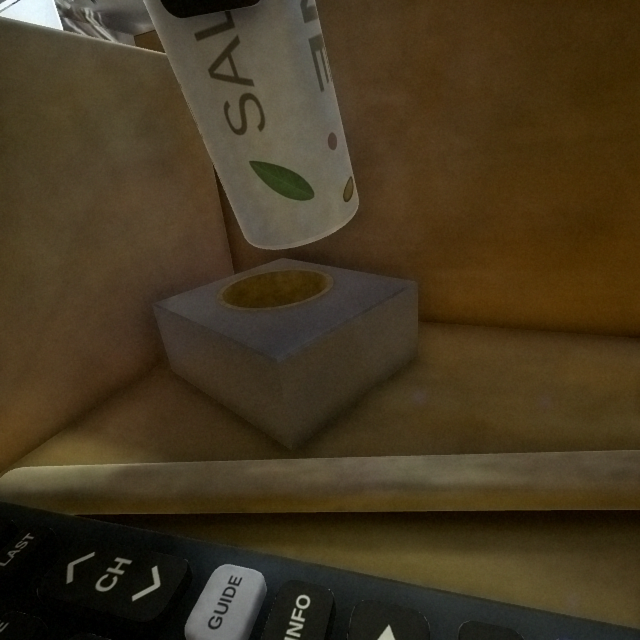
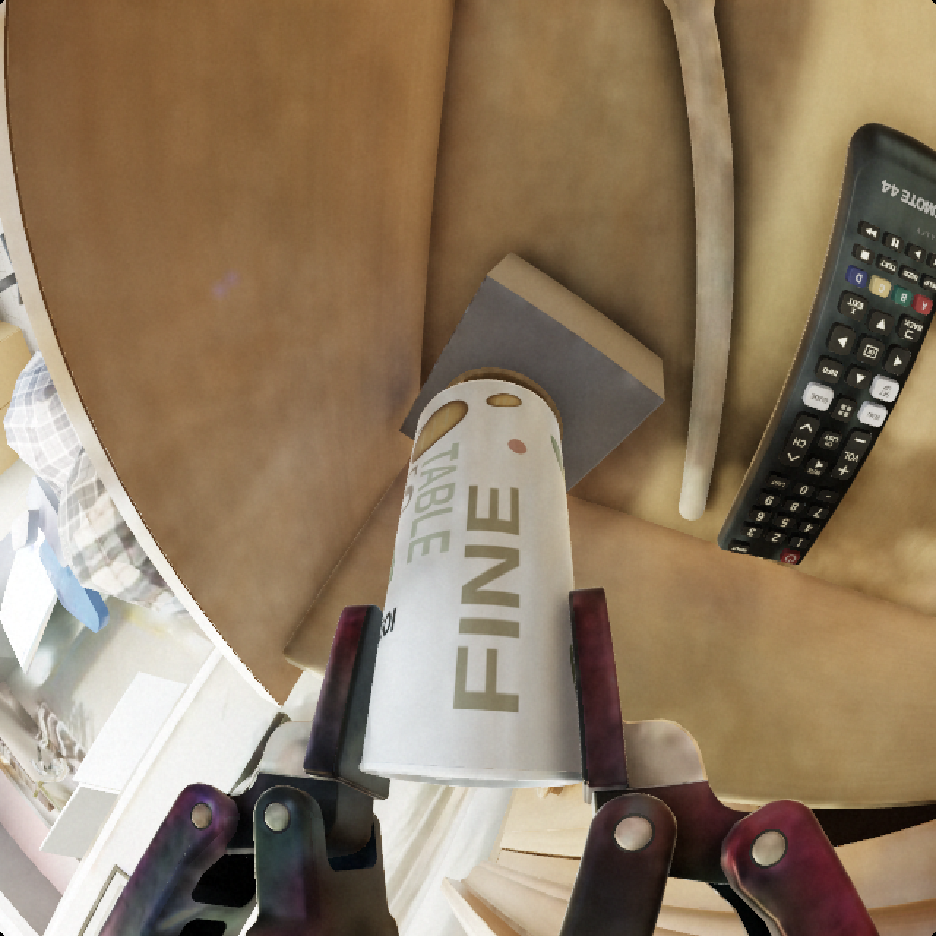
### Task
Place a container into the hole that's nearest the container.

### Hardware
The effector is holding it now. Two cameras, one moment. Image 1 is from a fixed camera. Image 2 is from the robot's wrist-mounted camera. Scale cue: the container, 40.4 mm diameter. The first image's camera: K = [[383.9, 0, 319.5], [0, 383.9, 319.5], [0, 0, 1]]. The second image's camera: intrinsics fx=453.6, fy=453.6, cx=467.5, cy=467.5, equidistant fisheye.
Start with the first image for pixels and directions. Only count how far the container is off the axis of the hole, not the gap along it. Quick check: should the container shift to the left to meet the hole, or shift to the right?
It should shift to the left.
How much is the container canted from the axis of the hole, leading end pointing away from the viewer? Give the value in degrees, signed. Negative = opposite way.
12
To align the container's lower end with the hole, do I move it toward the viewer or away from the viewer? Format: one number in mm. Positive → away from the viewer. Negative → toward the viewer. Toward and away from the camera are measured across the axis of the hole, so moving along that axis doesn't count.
8.8
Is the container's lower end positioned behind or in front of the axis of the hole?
In front
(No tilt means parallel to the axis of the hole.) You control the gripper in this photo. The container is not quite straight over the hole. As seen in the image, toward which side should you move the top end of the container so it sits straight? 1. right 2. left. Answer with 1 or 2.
1
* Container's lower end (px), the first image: [302, 220]
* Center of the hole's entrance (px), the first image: [275, 286]
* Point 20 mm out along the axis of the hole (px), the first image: [267, 235]
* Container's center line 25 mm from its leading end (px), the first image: [278, 145]
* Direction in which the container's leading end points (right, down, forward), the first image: [0.27, 0.76, 0.60]
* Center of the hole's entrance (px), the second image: [499, 424]
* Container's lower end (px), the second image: [488, 432]
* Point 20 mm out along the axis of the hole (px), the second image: [482, 459]
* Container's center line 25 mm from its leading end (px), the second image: [485, 501]
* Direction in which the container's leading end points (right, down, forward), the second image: [0.06, -0.74, 0.68]
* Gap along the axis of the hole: 25.2 mm
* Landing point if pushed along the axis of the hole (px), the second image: [510, 388]
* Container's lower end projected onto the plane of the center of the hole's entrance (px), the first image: [310, 289]
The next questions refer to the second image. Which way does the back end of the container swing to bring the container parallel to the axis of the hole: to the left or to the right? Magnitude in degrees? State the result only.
16° left
